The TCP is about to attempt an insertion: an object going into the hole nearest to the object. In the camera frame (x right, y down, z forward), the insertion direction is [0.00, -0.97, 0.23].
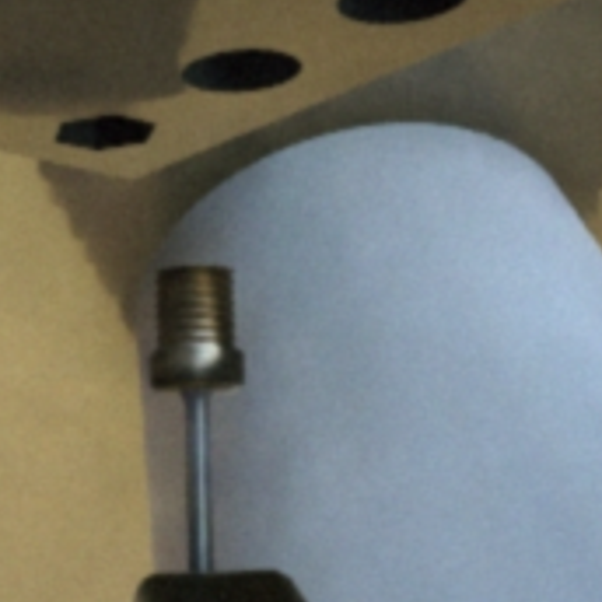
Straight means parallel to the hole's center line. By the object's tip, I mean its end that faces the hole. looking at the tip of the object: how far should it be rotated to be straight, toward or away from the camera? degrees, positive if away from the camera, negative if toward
+5.8°
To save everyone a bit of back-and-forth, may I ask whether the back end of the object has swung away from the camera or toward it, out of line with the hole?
Away
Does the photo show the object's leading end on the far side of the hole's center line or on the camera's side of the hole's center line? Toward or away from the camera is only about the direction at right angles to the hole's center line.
far side
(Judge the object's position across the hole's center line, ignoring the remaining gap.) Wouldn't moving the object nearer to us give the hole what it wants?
Yes
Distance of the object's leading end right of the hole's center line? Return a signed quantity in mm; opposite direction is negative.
-4.5
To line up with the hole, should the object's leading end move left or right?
right
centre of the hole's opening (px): [241, 71]
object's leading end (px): [194, 272]
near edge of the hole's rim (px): [240, 49]
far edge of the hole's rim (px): [241, 92]
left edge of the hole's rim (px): [181, 75]
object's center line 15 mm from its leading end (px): [198, 458]
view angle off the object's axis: 80.2°
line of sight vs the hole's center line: 69.2°
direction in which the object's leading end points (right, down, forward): [0.00, -0.99, 0.13]
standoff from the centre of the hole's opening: 16.0 mm
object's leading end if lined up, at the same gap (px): [250, 261]
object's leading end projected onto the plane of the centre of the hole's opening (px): [185, 85]
